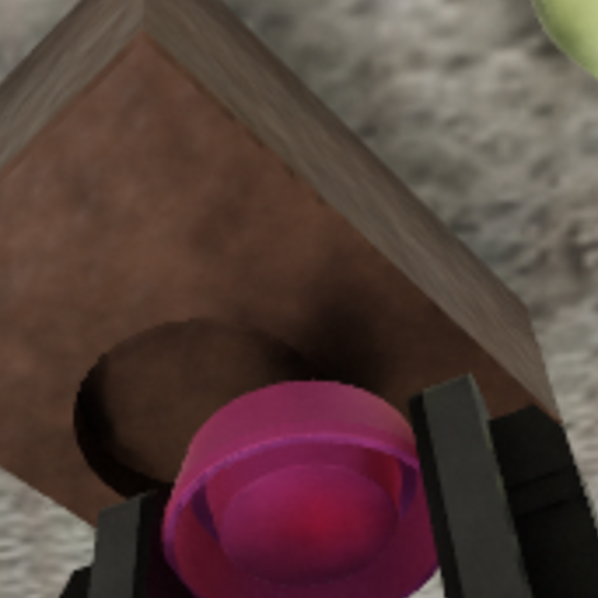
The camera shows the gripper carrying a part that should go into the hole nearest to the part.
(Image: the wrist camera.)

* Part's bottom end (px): [302, 467]
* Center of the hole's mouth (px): [204, 425]
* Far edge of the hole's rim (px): [211, 518]
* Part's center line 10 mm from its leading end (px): [310, 536]
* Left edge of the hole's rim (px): [74, 430]
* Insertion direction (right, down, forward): [-0.08, -0.69, 0.72]
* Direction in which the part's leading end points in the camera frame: [-0.11, -0.73, 0.67]
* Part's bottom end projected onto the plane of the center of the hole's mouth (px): [289, 332]

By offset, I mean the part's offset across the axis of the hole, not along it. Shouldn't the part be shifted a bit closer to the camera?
No

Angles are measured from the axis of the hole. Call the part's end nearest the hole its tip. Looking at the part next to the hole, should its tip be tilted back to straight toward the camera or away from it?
Its tip should be tilted back away from the camera.

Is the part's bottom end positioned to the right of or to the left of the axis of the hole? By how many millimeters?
11 mm right

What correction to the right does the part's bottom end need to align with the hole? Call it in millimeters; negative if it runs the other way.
-11
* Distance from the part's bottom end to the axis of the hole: 18 mm
